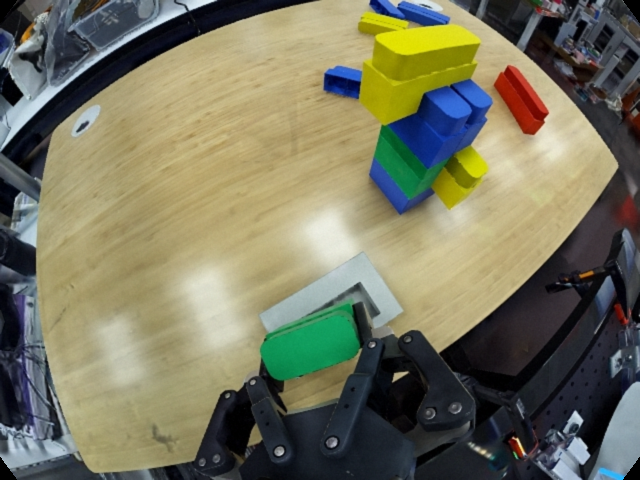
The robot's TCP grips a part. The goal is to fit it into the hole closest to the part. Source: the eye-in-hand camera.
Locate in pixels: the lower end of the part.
(323, 330)
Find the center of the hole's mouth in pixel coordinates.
(339, 317)
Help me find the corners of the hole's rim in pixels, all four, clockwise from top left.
(296, 320), (360, 281), (381, 313), (317, 353)
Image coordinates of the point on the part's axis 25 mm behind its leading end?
(317, 337)
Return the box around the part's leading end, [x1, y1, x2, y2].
[281, 297, 367, 359]
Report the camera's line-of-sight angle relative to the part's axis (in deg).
15
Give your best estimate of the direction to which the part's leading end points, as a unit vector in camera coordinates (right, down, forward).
[0.17, 0.12, 0.98]
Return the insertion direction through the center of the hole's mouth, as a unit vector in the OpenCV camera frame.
[0.02, 0.32, 0.95]
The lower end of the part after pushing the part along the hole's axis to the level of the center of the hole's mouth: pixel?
(323, 329)
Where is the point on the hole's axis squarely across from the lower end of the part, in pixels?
(340, 316)
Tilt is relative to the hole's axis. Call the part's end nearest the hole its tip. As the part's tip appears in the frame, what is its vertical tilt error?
Tip tilted up
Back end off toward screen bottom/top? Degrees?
Toward screen bottom, 11°
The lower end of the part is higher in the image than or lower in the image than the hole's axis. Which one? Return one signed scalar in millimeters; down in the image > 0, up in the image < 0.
+10.8
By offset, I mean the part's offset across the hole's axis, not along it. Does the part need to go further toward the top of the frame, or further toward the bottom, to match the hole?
Further toward the top
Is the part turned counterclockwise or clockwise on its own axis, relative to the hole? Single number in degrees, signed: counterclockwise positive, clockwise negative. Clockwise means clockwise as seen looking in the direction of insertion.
-10
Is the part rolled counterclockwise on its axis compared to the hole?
No
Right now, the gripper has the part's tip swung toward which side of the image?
Right
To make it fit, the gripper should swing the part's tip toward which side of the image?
Left
